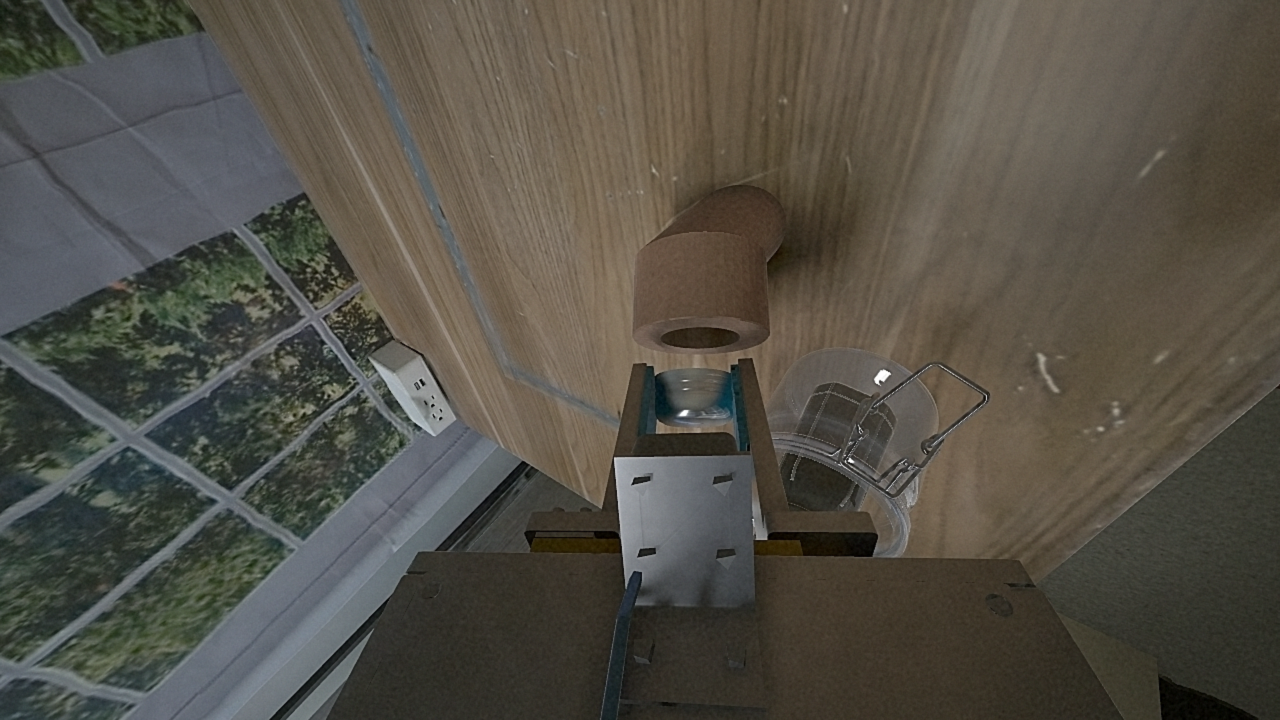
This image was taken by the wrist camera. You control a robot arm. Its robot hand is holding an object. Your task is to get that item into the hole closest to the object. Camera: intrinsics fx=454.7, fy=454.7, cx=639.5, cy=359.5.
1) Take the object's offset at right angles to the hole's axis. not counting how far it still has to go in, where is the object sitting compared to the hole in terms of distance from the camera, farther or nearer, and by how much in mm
nearer, 3.6 mm
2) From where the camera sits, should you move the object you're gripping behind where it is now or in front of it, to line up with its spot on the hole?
Behind
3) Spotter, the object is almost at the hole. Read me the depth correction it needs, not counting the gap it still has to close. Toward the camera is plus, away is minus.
-3.6 mm
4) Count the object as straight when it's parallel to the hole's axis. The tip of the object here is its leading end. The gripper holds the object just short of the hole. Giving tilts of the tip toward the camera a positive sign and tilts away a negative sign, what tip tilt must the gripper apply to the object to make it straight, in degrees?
+2°
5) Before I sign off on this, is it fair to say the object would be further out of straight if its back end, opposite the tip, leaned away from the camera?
No
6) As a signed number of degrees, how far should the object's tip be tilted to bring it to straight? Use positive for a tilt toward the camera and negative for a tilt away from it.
+2°
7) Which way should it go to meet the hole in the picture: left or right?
Right
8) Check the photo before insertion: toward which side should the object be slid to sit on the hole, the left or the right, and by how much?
The right, 3.0 mm
